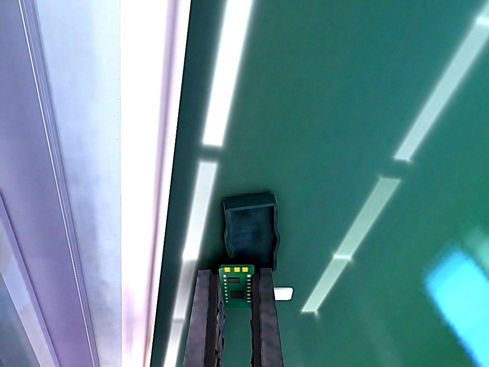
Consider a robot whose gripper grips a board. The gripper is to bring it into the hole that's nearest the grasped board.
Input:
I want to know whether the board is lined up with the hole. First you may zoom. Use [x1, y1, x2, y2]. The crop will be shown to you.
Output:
[150, 157, 360, 367]
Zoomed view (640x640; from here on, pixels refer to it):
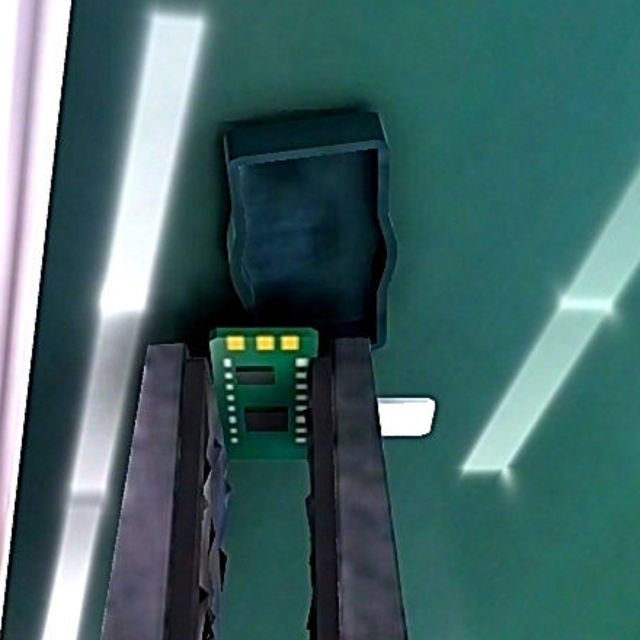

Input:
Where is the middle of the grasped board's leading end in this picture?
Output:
(266, 393)

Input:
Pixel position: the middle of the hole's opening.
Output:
(314, 262)

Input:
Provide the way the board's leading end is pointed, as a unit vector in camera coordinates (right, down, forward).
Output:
[0.00, -0.73, 0.69]

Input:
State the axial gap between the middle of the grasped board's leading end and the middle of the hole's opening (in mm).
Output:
2.4 mm

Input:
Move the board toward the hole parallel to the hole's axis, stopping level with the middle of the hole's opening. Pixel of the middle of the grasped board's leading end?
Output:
(263, 374)

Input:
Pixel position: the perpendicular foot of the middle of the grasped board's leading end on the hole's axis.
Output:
(317, 281)

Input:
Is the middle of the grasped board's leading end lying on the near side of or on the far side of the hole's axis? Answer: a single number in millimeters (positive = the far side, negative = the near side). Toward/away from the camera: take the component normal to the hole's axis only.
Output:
18.1

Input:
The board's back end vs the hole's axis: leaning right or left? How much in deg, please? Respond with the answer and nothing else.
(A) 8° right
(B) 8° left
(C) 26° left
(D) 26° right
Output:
B

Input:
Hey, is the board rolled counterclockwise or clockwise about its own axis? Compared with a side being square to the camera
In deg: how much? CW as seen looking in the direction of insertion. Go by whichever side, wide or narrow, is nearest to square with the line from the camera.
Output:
counterclockwise, 1°

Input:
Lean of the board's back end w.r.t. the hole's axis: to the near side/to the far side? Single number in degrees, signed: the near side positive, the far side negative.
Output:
-5

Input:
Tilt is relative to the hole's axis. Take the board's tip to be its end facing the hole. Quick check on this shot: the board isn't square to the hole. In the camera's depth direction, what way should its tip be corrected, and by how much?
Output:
Away from the camera, 5°
